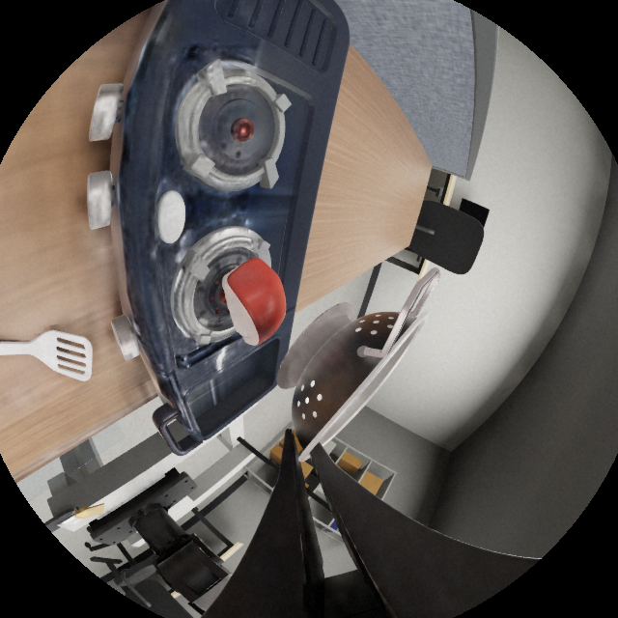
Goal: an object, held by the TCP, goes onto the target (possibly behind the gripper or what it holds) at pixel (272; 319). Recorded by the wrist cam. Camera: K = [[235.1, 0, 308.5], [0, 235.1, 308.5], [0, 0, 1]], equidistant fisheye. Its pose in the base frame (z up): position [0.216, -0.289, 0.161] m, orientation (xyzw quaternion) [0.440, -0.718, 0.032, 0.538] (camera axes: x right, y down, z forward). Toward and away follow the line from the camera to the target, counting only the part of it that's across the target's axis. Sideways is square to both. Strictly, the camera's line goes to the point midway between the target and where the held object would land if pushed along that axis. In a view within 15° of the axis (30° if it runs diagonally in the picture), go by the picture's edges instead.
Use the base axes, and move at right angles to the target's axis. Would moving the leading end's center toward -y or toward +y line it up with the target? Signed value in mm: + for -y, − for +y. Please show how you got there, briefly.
Move toward the bottom of the picture ≈ -0.1 mm, along [-0.46, 0.89, 0.00]
Move further from the camera ≈ -8.1 mm, along [-0.89, -0.46, 0.00]
y: -0.1 × 0.89 + -8.1 × -0.46 = 3.6 mm
Answer: -3.6
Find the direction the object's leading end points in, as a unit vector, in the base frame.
[0.05, -0.16, -0.99]
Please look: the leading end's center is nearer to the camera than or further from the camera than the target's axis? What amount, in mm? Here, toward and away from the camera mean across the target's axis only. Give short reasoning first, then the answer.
Leading end at (317, 347), target at (272, 319)
Gap along the axis ≈ 29.6 mm
Pushed straight on, it lands at (277, 323)
Its miss has a component of 6.9 px further from the camera
Scale that way ≈ 0.85 px/mm
Offset = 6.9 / 0.85 = 8.1 mm
Answer: Further, 8.1 mm
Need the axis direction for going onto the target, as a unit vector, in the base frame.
[0.00, 0.00, -1.00]
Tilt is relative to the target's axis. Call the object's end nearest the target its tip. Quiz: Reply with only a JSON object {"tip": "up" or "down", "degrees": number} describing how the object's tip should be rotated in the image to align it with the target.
{"tip": "down", "degrees": 9}
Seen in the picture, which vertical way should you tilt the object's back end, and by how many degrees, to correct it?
Up, 9°
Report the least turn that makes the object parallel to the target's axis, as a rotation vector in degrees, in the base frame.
[9, 3, 0]
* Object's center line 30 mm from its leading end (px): (358, 382)
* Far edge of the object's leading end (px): (330, 355)
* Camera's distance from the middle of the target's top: 13.6 cm
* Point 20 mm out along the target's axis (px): (299, 336)
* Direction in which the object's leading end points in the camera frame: [-0.70, -0.55, 0.46]
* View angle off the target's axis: 59 degrees
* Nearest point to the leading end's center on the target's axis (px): (313, 345)
